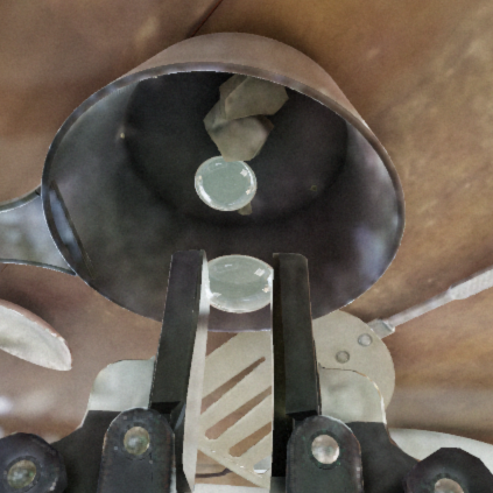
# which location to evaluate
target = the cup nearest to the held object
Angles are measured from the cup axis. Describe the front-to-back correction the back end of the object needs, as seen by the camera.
Leaning toward the camera
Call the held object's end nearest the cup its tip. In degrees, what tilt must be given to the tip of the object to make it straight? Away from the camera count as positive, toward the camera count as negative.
+13°
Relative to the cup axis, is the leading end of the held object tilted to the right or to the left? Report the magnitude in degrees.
left, 7°
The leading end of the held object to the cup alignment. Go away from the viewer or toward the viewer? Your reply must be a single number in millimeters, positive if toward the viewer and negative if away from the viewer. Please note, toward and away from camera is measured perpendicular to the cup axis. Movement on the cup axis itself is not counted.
2.2
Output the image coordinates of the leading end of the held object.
(238, 270)
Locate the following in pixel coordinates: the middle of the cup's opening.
(217, 230)
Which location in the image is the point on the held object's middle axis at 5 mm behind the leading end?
(237, 289)
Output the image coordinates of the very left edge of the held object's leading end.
(200, 267)
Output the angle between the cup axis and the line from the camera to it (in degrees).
43°
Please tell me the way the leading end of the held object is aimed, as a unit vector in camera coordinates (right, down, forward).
[0.06, -0.83, 0.55]
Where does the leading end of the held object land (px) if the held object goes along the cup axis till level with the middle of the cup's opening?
(243, 242)
